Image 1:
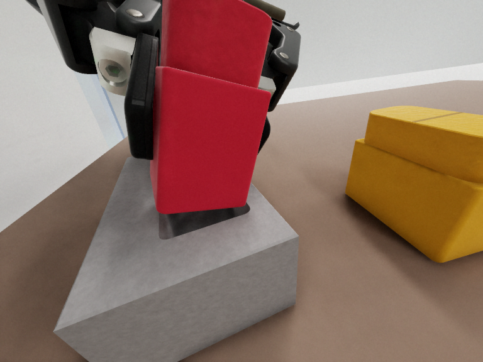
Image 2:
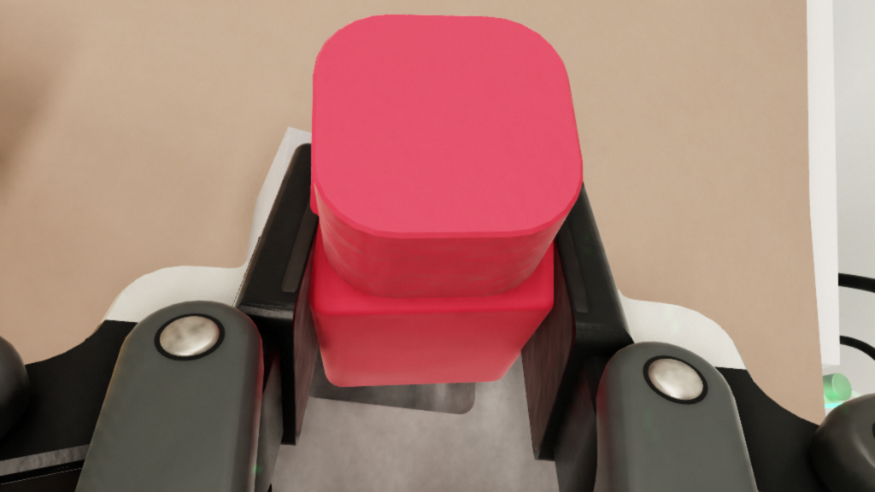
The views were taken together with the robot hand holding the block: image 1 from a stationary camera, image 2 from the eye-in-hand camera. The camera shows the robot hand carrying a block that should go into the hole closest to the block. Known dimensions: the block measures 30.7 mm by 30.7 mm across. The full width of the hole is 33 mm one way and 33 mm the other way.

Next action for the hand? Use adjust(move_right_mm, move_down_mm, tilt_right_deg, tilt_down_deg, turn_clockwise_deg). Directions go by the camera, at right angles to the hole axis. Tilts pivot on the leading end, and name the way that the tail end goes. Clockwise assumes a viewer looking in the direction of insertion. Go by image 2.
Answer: adjust(-0.6, 1.5, 18, 3, 6)
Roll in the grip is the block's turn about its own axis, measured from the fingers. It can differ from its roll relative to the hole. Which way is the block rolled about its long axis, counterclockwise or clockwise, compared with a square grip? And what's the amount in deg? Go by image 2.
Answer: Counterclockwise, 7°
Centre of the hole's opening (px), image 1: (200, 201)
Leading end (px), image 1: (195, 188)
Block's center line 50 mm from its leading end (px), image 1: (214, 33)
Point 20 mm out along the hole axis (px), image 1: (188, 156)
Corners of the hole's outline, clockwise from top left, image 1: (159, 192), (226, 174), (252, 211), (158, 242)
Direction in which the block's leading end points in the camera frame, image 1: [-0.20, 0.89, 0.41]
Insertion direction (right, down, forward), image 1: [0.11, 0.86, 0.49]
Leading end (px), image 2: (414, 297)
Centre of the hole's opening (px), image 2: (396, 315)
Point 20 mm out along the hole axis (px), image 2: (440, 285)
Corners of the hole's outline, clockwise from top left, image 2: (319, 214), (479, 249), (474, 416), (295, 395)
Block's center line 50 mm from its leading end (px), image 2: (442, 144)
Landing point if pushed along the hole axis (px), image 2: (399, 307)
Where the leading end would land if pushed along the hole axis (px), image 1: (199, 203)
